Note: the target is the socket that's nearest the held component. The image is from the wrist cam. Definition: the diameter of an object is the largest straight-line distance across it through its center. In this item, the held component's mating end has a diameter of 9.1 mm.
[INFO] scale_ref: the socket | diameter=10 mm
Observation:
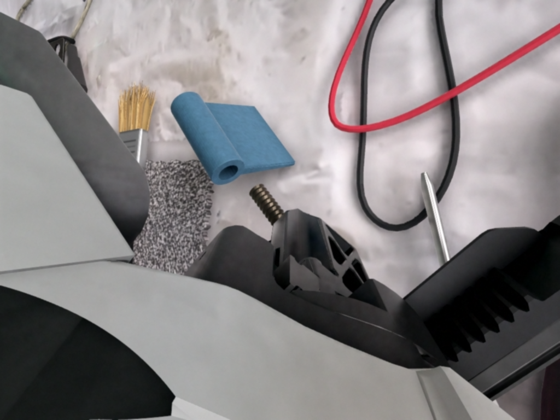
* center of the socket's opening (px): (228, 172)
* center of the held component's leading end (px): (256, 190)
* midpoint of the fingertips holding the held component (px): (292, 231)
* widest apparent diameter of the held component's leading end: 18 px
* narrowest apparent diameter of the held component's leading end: 9 px
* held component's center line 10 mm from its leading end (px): (268, 205)
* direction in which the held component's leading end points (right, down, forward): [-0.55, -0.72, 0.43]
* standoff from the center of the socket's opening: 13.5 mm
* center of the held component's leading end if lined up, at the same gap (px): (242, 194)
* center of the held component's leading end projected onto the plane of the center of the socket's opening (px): (243, 169)
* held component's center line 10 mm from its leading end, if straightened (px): (267, 207)
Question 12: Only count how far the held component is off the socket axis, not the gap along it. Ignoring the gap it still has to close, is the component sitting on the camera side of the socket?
No
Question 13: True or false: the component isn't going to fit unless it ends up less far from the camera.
True
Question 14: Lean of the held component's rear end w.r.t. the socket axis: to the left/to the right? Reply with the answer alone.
right
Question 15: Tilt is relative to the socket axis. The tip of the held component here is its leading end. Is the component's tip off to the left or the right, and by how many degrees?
The left, 3°
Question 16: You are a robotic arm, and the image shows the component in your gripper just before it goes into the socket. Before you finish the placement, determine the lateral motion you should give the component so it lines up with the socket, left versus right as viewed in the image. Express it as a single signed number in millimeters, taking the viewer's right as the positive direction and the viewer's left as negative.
-6.9 mm
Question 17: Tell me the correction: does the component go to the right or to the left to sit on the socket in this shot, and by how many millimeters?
To the left, 6.9 millimeters
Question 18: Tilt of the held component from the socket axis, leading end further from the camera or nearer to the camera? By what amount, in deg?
further, 5°
